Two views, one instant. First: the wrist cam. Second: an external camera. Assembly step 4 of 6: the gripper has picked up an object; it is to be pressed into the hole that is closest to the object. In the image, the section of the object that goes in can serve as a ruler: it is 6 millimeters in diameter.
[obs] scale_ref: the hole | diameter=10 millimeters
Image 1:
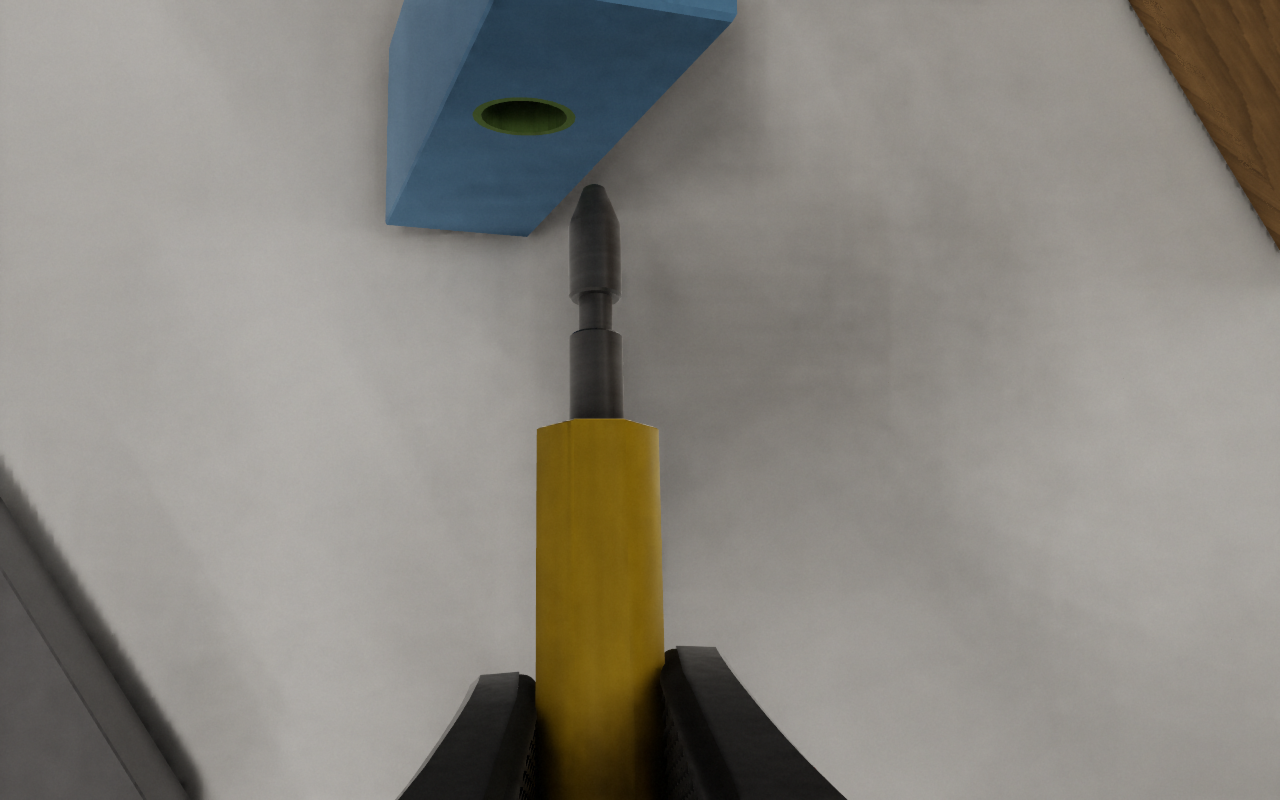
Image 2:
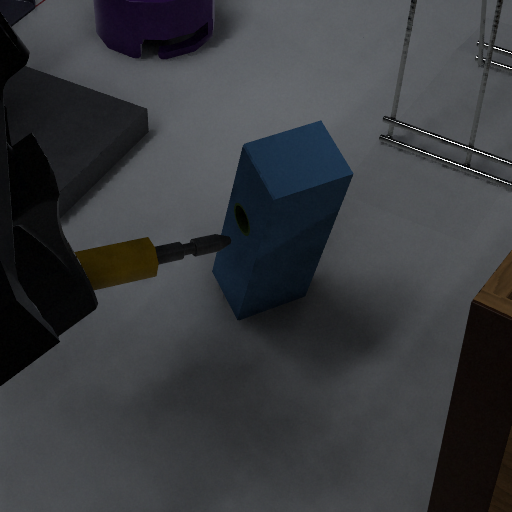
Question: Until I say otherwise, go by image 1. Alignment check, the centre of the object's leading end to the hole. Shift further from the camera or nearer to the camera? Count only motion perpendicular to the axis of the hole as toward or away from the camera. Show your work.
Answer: Image 1: leading end at (594, 187), hole at (524, 117)
Image 2: leading end at (229, 239), hole at (241, 219)
Let g be the gap along the axis, d the offset away from image 1's camera, and s the offset to the right in image 1
s ≈ 8.2 mm
In image 1 it looks 7.7 mm out along the axis: 0.93 g + 0.36 d - 0.01 s = 7.7
In image 2 it looks 5.3 mm across the axis (down is positive): 0.69 d + 0.73 s = 5.3
Solving: g = 8.8 mm, d = -1.0 mm
=> Further

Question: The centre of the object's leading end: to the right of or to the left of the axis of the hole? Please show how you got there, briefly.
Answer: Leading end at (594, 187), hole at (524, 117)
Gap along the axis ≈ 8.7 mm
Pushed straight in, it lands at (594, 115)
Its miss has a component of 69.8 px to the right
Scale that way ≈ 8.56 px/mm
Offset = 69.8 / 8.56 = 8.2 mm
=> Right

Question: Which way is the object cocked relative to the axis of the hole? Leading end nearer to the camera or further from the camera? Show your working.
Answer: If it were straight, the object would be seen about 72° from end-on
It's seen about 63° from end-on
Its rear end leans 72 - 63 = 9° nearer to the camera, so its leading end points further from the camera
=> Further

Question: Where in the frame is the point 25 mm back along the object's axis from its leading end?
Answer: (596, 394)

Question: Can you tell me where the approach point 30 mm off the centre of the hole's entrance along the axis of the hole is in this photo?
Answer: (522, 370)

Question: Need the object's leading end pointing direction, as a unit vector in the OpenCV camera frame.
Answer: [-0.02, -0.96, 0.27]

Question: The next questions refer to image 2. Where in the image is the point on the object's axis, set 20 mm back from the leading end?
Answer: (176, 251)

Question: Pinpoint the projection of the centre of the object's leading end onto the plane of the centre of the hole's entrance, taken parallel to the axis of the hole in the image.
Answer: (252, 232)
